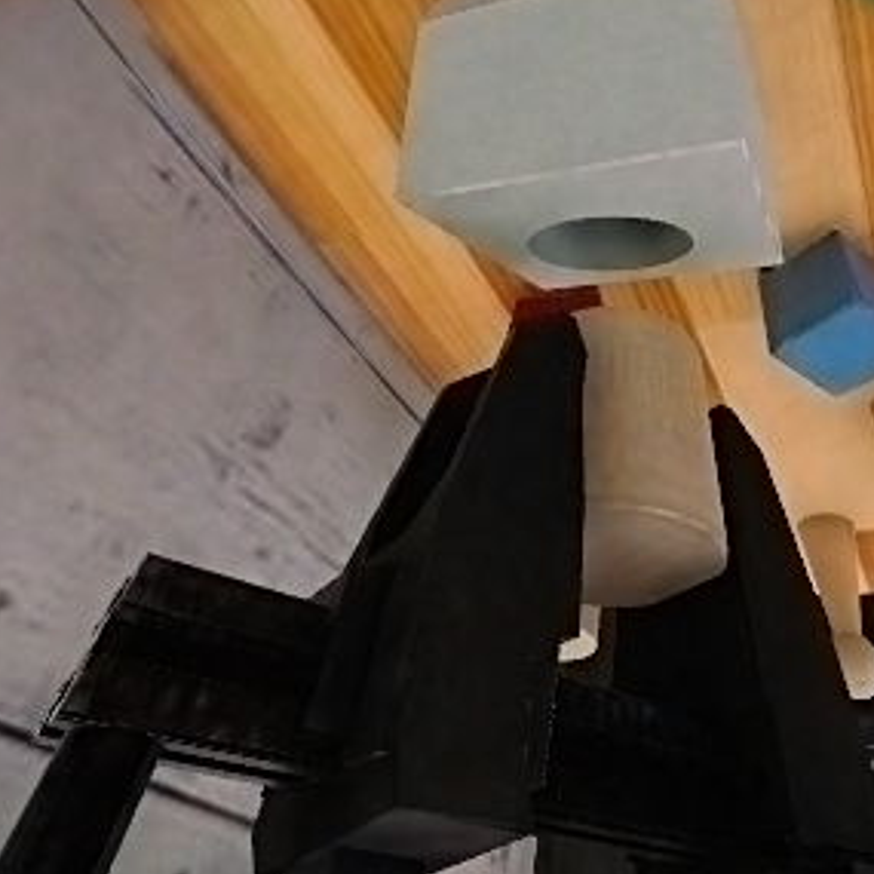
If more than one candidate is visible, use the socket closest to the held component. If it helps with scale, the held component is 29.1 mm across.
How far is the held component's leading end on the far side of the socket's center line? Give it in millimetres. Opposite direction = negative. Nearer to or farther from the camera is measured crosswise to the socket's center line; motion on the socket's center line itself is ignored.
0.2
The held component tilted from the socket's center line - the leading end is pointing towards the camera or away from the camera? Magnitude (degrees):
away, 28 deg
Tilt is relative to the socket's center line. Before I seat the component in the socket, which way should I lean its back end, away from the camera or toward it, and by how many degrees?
Away from the camera, by 28 degrees.
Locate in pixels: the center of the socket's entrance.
(610, 247)
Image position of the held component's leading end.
(612, 363)
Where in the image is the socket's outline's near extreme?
(609, 216)
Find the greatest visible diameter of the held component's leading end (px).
175 px
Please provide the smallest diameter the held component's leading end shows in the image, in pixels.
110 px
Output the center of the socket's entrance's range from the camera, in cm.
11.3 cm
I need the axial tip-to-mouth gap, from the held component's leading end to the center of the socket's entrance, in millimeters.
20.2 mm
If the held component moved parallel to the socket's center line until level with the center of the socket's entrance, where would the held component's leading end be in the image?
(609, 247)
